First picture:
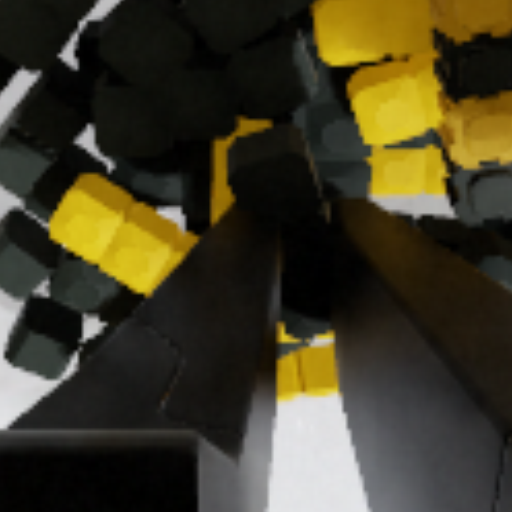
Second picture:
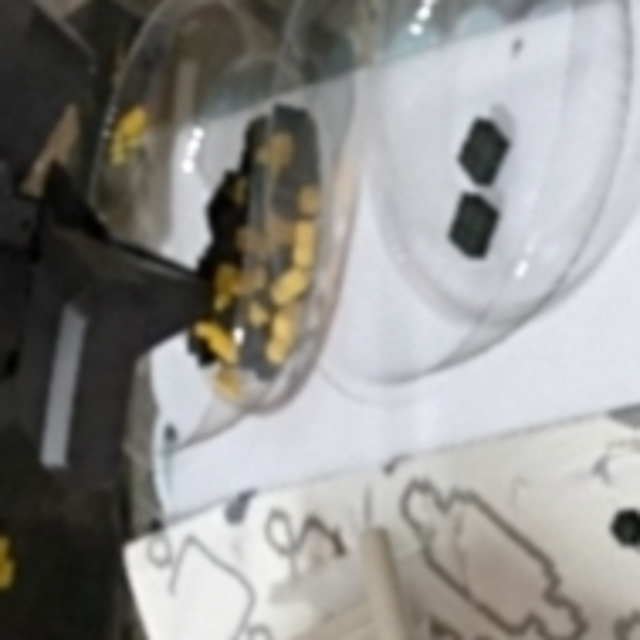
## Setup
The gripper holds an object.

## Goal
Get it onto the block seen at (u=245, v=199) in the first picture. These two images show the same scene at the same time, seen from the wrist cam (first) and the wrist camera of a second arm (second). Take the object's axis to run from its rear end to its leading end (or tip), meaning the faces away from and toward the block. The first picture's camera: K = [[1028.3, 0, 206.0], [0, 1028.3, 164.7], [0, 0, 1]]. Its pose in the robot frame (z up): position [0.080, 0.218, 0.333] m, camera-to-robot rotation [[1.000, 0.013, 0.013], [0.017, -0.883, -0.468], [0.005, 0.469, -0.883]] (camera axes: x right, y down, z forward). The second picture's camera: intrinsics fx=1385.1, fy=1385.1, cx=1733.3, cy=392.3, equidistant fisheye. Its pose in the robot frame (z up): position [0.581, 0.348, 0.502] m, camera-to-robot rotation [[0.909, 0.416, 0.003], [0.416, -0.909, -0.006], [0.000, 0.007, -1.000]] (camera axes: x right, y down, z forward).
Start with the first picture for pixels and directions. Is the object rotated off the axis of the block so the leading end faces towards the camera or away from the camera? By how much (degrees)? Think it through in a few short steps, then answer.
Leading end at [291, 218]
10 mm back along its center line: [298, 270]
If it were straight, that would be at [299, 268]
The difference has a component of 1.6 px away from the camera
At about 8.18 px/mm, that's 1.6 / 8.18 = 0.2 mm
Its rear end leans asin(0.2 / 10) = 1° that way, so its leading end points towards the camera
Answer: 1° towards

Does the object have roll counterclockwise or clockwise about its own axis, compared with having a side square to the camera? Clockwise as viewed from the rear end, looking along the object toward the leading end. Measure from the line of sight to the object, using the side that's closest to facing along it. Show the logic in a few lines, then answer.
Across its leading end, its midline runs from [255, 228] to [328, 207]
Square to the camera, that would run from [253, 223] to [329, 213]
So it's rolled about 10° counterclockwise
Answer: Counterclockwise

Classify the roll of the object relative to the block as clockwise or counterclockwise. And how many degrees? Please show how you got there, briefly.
Across its leading end, its midline runs from [255, 228] to [328, 207]
Matched to the block, that would run from [253, 217] to [330, 218]
So it's rolled about 20° counterclockwise
Answer: 20° counterclockwise

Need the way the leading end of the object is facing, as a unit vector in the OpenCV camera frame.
[0.00, -0.49, 0.87]

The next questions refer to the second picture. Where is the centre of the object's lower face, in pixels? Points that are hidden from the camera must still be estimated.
[212, 290]

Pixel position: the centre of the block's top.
[217, 287]

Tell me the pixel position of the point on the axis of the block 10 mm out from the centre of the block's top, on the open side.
[196, 285]

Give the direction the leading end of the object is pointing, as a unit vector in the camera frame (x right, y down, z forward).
[0.01, -0.02, 1.00]

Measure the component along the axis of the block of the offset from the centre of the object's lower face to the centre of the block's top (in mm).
5.0

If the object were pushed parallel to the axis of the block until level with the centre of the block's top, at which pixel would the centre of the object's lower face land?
[222, 291]

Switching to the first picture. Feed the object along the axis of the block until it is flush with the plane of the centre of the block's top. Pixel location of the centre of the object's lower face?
[288, 195]

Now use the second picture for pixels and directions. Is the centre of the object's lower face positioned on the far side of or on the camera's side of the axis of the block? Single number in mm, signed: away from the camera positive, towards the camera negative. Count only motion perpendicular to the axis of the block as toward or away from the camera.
-4.7

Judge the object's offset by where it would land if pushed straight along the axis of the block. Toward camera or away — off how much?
4.7 mm toward the camera.

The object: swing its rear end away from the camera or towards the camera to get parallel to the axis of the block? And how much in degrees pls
1° towards

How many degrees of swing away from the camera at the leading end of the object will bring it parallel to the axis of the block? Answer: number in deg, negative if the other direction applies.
+1
